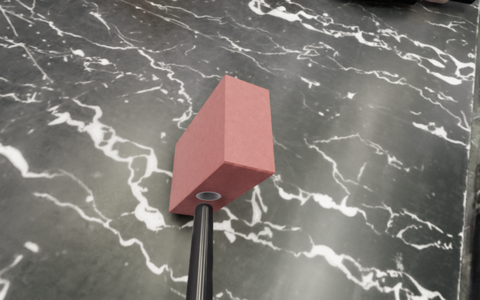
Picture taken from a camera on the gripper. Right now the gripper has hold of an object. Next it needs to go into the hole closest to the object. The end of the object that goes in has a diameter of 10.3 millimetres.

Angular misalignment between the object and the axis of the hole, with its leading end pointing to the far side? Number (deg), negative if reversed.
+7

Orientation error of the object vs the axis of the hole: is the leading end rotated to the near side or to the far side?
far side

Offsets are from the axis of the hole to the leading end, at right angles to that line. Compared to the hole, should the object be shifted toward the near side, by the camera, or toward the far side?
Toward the far side, 2.3 mm.

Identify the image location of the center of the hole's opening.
(208, 196)

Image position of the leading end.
(204, 203)

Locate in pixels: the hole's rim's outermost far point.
(208, 199)

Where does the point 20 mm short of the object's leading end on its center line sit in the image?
(202, 244)

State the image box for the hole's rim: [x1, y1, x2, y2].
[197, 192, 219, 199]

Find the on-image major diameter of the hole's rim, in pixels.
22

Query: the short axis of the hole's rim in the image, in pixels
8

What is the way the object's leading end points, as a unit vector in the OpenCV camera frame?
[-0.03, -0.81, 0.59]

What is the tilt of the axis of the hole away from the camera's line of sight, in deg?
70

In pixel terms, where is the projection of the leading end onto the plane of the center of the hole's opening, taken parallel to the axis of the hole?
(204, 194)

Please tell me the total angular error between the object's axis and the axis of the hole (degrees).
7
